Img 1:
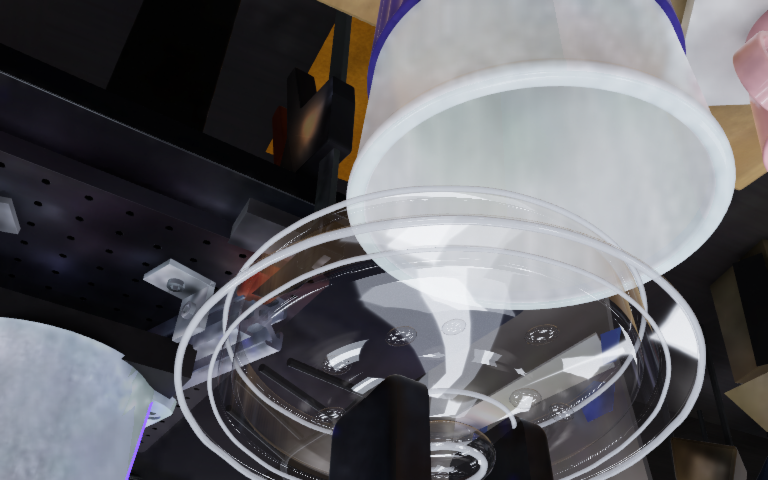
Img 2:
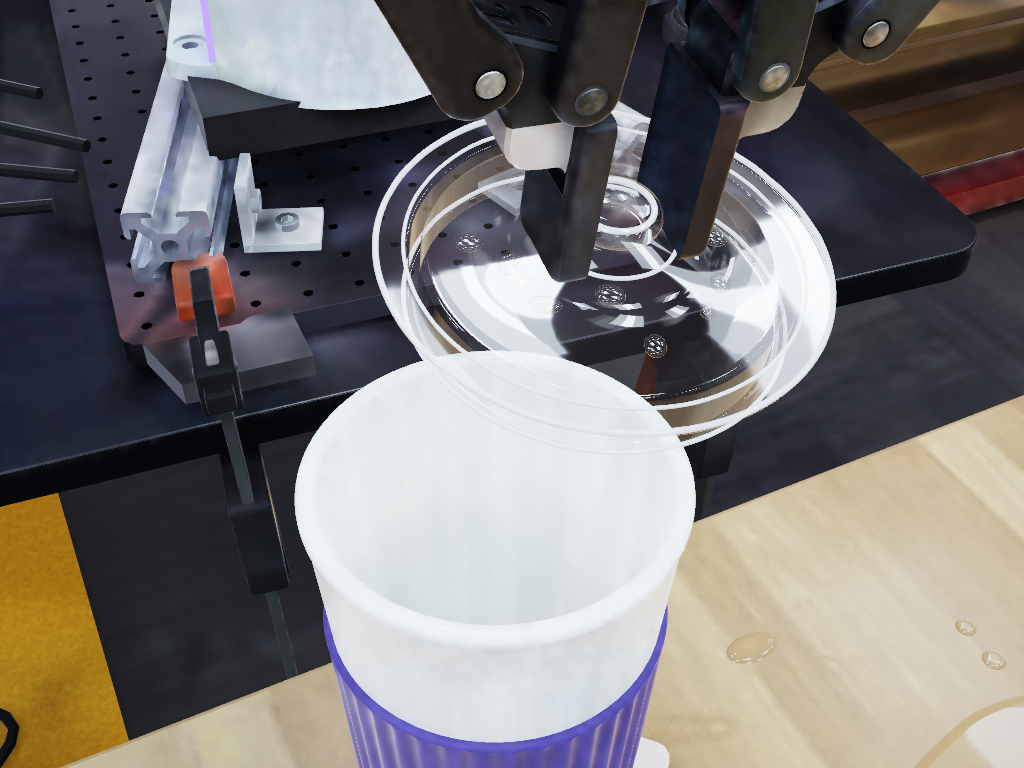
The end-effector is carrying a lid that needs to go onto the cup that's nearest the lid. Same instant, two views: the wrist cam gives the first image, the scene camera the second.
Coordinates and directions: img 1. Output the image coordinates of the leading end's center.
[432, 340]

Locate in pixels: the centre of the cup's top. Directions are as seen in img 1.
[532, 217]

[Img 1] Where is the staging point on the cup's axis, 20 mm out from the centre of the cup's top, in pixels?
[539, 287]

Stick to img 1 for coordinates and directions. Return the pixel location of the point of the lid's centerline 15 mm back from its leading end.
[436, 407]

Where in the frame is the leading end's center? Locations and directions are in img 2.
[595, 301]

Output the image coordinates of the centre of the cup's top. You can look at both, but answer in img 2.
[495, 476]

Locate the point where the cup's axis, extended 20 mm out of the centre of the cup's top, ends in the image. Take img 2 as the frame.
[495, 411]

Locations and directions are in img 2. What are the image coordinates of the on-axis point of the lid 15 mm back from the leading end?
[606, 249]

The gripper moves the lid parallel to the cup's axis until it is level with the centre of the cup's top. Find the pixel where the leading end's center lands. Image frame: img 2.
[586, 433]

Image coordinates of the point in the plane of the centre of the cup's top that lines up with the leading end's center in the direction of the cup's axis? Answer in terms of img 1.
[434, 190]

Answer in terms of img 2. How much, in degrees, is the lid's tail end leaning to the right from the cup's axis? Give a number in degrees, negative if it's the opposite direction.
+6

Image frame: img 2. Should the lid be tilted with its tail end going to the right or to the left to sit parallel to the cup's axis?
Left

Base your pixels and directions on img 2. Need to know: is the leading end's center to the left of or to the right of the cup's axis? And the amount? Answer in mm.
20 mm right

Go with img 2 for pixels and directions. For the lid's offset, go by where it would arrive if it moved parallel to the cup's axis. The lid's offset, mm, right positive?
20 mm

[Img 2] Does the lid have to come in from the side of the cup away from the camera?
Yes

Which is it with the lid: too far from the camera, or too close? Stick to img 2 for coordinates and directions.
Too far from the camera, 15 mm.

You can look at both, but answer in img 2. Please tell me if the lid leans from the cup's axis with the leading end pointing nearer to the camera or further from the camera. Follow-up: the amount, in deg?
8° further

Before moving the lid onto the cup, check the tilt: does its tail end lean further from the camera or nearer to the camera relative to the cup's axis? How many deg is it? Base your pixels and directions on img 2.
8° nearer

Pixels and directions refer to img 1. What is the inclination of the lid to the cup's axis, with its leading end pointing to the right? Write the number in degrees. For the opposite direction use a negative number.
-4

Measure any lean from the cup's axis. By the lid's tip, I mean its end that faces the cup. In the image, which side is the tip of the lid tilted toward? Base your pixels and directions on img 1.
Left
